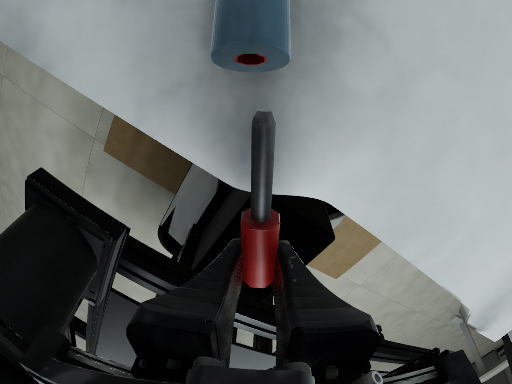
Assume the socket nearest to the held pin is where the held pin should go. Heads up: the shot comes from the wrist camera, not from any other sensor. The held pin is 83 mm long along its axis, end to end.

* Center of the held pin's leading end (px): [264, 110]
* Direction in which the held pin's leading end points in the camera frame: [0.02, -0.85, -0.53]
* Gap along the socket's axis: 15.6 mm
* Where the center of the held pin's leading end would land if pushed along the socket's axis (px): [265, 66]

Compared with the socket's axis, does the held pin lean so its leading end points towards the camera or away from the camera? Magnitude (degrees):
24° towards

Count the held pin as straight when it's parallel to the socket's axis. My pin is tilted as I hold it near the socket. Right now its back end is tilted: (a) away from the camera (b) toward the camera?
a

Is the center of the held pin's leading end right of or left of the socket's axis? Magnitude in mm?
4.9 mm right

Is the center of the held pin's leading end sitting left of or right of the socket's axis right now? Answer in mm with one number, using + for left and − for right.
-4.9

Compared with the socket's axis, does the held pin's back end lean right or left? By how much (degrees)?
0°

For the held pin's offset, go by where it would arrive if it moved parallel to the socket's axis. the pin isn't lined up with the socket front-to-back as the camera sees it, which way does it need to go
forward, toward the camera

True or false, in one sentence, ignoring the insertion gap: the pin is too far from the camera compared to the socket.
True, it is too far from the camera.
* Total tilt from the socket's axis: 24°
